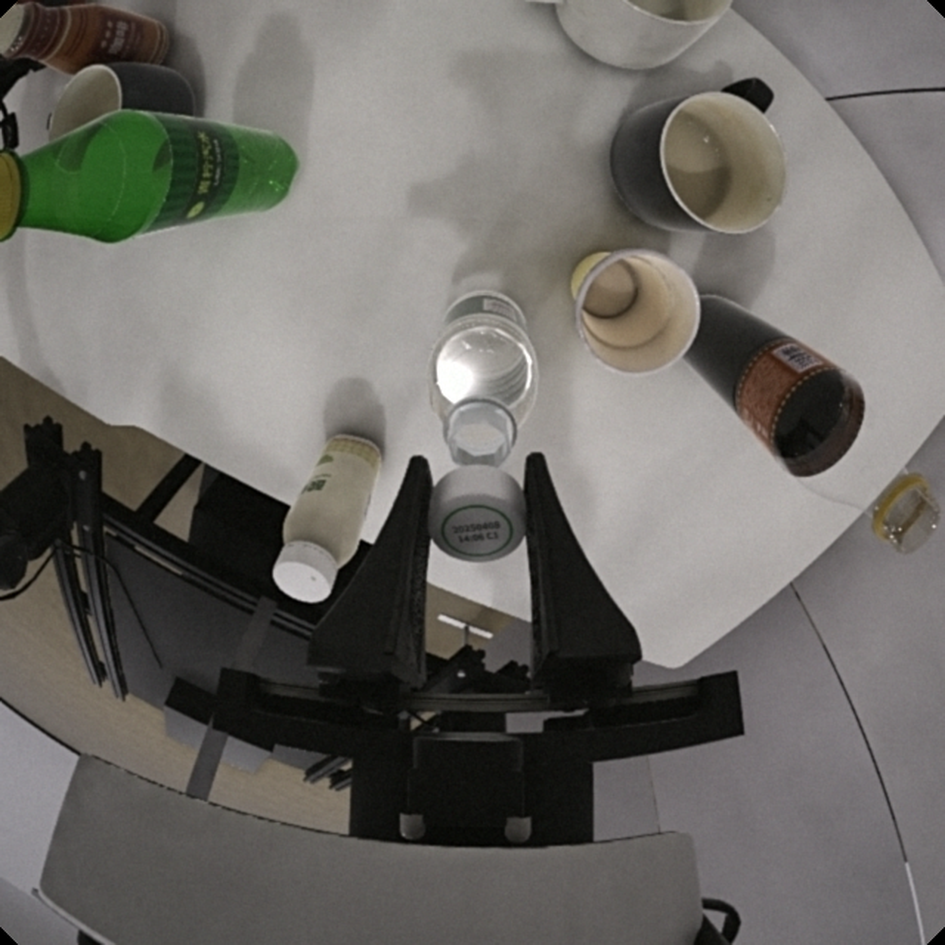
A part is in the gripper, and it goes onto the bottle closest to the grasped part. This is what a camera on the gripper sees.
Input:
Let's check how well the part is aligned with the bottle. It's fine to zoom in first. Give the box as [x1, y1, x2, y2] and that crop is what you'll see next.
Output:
[380, 360, 590, 570]
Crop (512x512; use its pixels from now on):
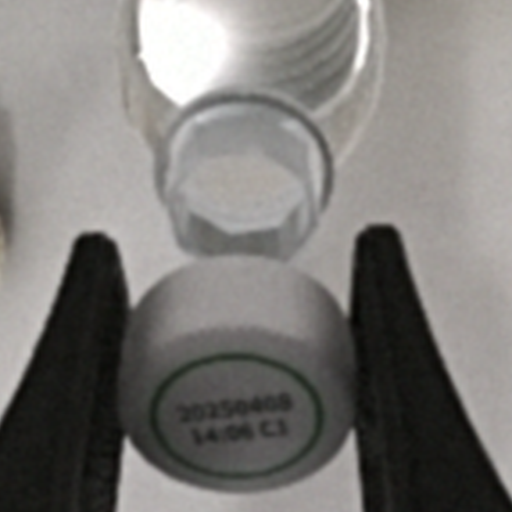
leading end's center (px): [238, 345]
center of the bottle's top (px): [242, 214]
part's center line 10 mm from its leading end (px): [237, 396]
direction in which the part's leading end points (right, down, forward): [0.03, -0.60, 0.80]
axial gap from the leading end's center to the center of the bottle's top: 34.2 mm
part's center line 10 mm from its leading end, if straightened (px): [236, 393]
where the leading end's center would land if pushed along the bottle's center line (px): [243, 215]
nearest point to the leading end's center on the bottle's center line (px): [237, 344]

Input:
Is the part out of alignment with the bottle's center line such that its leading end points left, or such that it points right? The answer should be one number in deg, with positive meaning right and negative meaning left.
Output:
-0.3

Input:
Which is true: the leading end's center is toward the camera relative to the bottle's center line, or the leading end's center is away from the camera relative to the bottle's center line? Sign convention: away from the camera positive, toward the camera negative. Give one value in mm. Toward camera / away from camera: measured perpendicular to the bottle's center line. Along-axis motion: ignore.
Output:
0.2
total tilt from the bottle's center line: 2.9 deg
